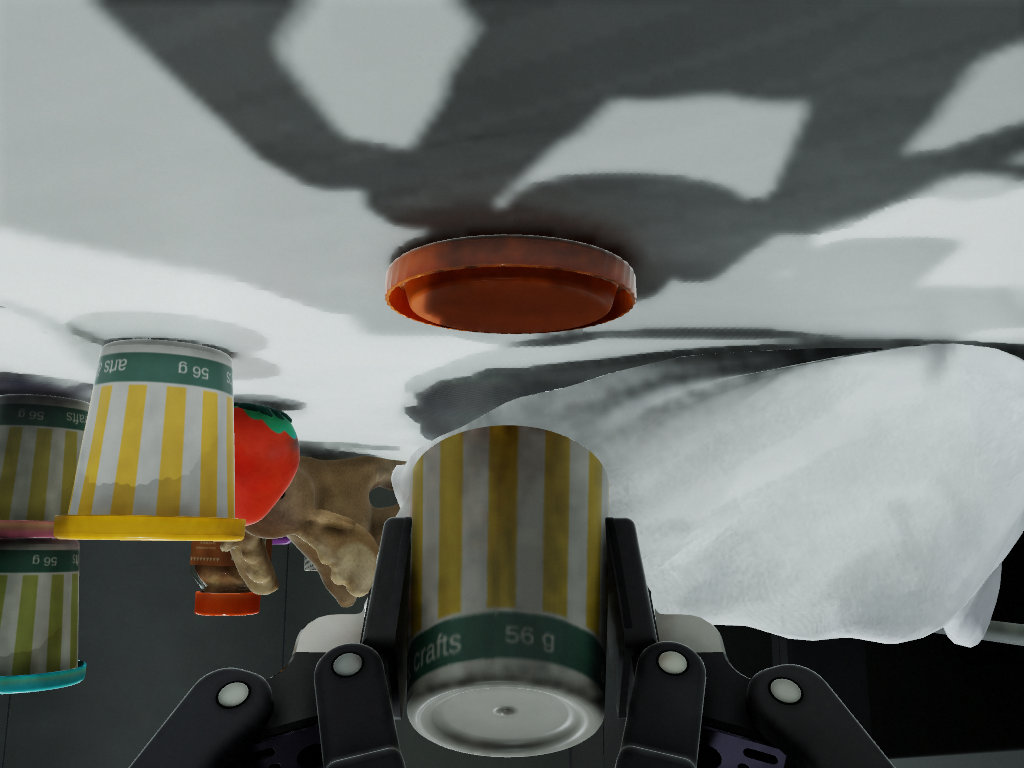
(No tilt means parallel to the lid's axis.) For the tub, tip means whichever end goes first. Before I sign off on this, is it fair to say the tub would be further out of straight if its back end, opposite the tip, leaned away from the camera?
No
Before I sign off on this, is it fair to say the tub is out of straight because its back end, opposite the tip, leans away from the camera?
No
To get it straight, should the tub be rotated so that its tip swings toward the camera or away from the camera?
Toward the camera
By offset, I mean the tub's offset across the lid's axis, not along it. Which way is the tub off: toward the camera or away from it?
Away from the camera, 28 mm.
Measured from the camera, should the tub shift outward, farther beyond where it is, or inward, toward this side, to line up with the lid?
Inward
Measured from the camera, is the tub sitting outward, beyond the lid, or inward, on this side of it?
Outward
